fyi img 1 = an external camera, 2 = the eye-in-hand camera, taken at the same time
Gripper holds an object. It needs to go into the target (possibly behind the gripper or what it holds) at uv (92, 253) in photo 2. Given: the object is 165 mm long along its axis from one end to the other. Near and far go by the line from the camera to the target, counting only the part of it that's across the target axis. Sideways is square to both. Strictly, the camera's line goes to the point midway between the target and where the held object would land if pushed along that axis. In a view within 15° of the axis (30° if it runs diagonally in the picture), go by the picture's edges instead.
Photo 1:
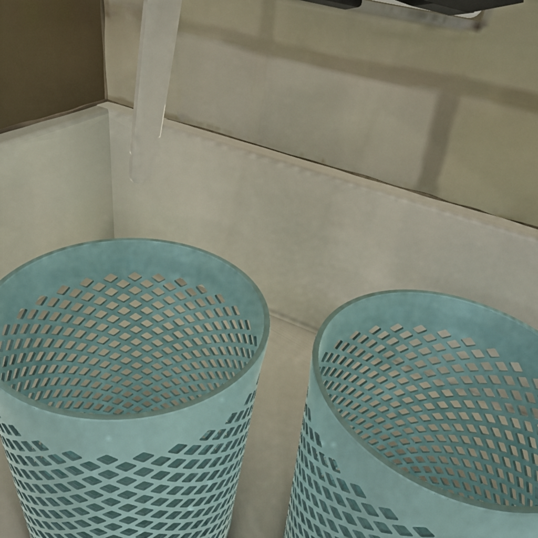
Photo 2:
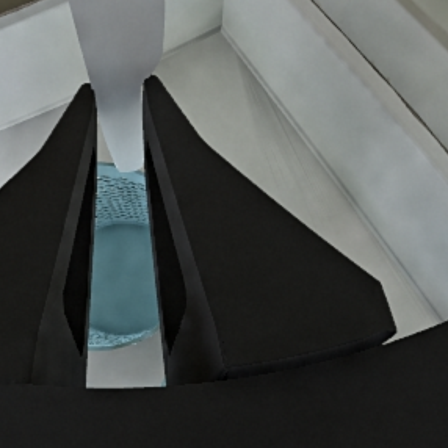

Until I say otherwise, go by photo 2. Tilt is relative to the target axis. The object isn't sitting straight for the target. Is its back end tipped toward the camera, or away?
Toward

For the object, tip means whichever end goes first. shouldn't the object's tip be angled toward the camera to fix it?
yes

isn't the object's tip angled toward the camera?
no

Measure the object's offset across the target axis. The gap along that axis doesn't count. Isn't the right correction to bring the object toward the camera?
Yes

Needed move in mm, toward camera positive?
16.3 mm

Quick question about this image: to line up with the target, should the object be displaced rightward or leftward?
It should be displaced leftward.

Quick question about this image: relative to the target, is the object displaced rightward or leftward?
It's displaced rightward.

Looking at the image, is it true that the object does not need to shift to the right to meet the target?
Yes
